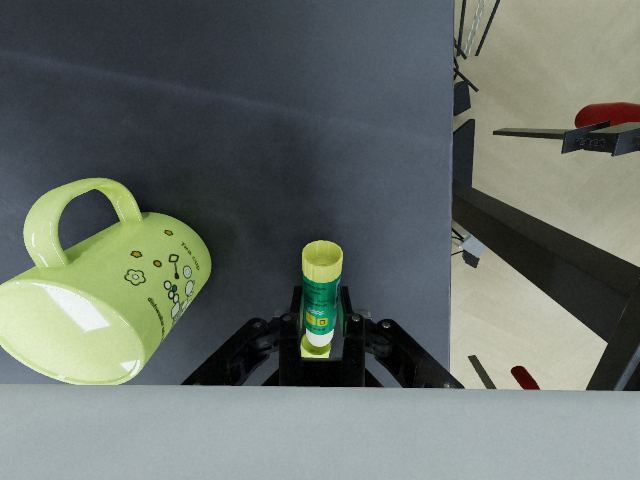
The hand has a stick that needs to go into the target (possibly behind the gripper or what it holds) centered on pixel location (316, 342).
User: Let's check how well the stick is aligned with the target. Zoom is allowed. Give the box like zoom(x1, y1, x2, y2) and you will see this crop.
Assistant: zoom(260, 240, 400, 380)
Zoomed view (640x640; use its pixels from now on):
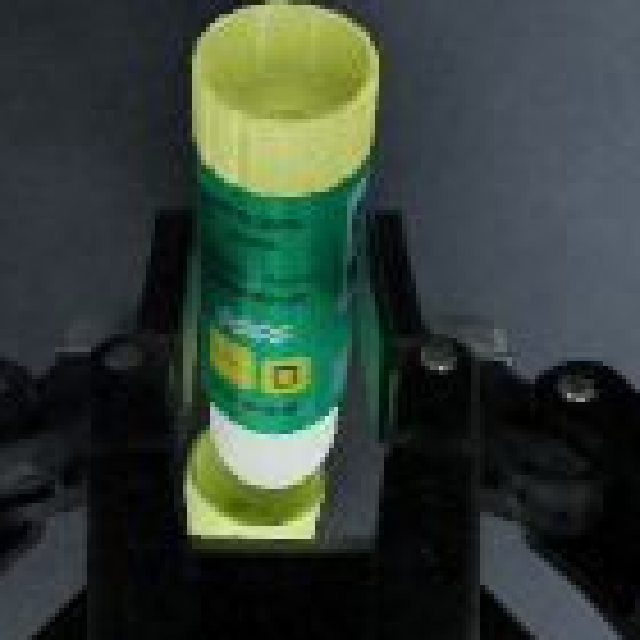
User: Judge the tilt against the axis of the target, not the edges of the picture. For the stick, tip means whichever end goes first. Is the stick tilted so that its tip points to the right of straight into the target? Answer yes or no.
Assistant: yes
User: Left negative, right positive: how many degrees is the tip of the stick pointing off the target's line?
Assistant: 5°
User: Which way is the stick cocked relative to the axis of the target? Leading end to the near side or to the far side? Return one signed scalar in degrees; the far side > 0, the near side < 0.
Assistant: +13
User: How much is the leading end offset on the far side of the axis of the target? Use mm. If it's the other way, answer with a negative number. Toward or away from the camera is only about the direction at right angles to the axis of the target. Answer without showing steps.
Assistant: +2
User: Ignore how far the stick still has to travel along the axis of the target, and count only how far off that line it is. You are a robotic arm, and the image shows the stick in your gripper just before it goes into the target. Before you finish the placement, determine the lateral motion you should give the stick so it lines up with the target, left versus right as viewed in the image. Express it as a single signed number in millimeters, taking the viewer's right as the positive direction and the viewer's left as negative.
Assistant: -2 mm
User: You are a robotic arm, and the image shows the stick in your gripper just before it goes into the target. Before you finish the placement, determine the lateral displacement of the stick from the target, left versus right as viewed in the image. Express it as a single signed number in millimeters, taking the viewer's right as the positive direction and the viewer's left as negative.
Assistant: +2 mm
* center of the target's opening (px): [257, 467]
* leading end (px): [272, 435]
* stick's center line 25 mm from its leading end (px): [274, 368]
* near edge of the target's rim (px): [247, 519]
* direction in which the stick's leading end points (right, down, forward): [-0.02, 0.79, 0.61]
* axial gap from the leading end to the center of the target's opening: 9 mm
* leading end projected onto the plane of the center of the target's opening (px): [266, 462]
